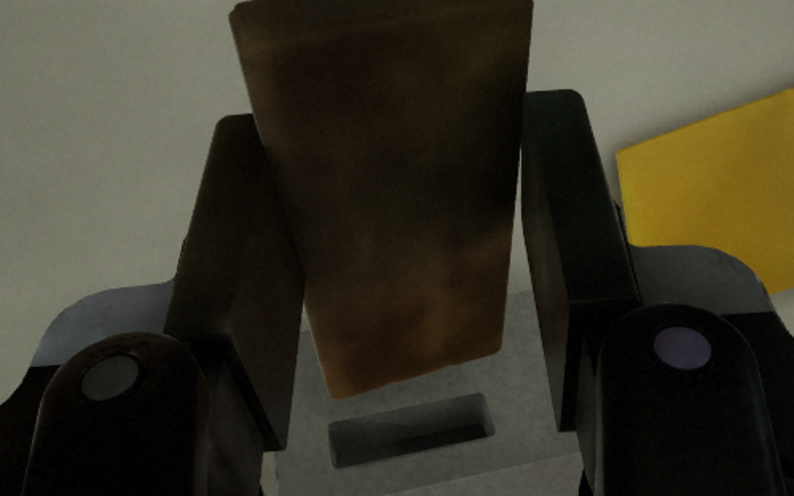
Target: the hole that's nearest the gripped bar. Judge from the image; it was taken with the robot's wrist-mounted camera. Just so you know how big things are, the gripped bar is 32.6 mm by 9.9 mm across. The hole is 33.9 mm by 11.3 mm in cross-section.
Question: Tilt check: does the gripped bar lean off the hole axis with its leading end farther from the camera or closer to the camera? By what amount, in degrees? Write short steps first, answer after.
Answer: Leading end at (411, 357)
50 mm back along its center line: (392, 132)
If it were straight, that would be at (386, 119)
The difference has a component of 13.5 px closer to the camera
At about 4.37 px/mm, that's 13.5 / 4.37 = 3.1 mm
Its back end leans asin(3.1 / 50) = 4° that way, so its leading end points farther from the camera
=> farther, 4°
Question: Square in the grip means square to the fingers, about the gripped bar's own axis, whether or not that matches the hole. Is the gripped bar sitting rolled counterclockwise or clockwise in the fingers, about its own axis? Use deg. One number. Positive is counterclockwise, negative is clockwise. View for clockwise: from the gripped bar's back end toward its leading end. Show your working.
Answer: Across its leading end, its midline runs from (325, 383) to (493, 333)
Square in the fingers, that would run from (322, 361) to (499, 353)
So it's rolled about 17° counterclockwise
=> 17
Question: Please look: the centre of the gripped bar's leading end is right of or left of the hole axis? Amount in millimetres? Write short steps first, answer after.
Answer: Leading end at (411, 357), hole at (411, 429)
Gap along the axis ≈ 23.1 mm
Pushed straight in, it lands at (419, 426)
Its miss has a component of 8.2 px right
Scale that way ≈ 4.82 px/mm
Offset = 8.2 / 4.82 = 1.7 mm
=> right, 1.7 mm
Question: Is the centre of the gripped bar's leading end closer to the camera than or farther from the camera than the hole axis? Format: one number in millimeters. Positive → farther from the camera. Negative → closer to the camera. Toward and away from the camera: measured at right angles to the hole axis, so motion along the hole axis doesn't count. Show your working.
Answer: Leading end at (411, 357), hole at (411, 429)
Gap along the axis ≈ 23.1 mm
Pushed straight in, it lands at (419, 426)
Its miss has a component of 1.6 px farther from the camera
Scale that way ≈ 4.07 px/mm
Offset = 1.6 / 4.07 = 0.4 mm
=> 0.4
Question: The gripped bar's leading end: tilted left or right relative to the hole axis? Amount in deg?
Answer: left, 1°
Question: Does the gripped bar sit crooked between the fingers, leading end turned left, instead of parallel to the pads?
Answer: yes
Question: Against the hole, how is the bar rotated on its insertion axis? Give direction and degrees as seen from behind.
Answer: Anticlockwise 7°
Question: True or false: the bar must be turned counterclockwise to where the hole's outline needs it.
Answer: False
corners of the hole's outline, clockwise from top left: (326, 423), (483, 391), (497, 435), (332, 470)
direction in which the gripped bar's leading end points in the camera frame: [-0.01, 0.62, 0.79]
